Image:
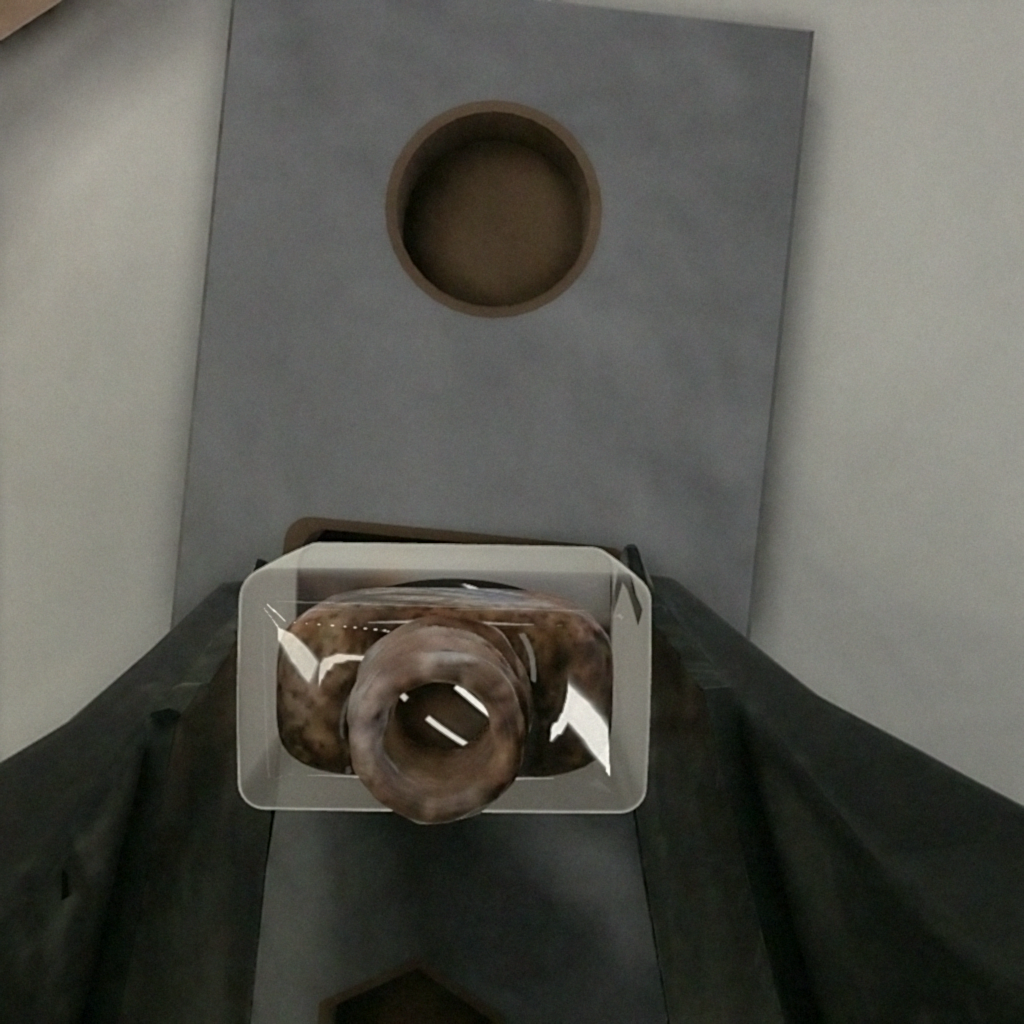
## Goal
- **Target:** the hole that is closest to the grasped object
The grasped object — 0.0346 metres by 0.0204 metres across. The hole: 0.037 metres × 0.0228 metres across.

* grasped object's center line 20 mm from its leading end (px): [448, 669]
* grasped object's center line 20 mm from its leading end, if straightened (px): [449, 662]
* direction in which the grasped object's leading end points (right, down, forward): [-0.02, -0.05, 1.00]
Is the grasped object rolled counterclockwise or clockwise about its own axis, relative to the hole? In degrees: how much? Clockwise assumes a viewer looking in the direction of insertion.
counterclockwise, 5 degrees
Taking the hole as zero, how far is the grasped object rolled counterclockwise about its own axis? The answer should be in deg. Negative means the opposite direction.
5
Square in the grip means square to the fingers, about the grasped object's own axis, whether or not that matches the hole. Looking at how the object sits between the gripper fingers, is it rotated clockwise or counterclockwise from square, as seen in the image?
Clockwise
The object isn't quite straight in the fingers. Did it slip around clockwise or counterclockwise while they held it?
It slipped around clockwise, 2 degrees.
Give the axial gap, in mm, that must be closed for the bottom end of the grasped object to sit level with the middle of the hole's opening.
Can't tell exactly from nearly end-on: probably 1 to 15 mm. A side view would help.
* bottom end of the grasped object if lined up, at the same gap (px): [447, 648]
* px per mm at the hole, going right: 8.5
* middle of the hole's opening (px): [450, 638]
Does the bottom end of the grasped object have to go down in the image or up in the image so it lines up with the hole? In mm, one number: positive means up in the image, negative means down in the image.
-1.6
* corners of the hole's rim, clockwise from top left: [302, 526], [616, 558], [596, 749], [283, 719]
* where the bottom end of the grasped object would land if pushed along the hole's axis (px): [456, 625]
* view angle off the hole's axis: 8 degrees
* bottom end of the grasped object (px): [454, 634]
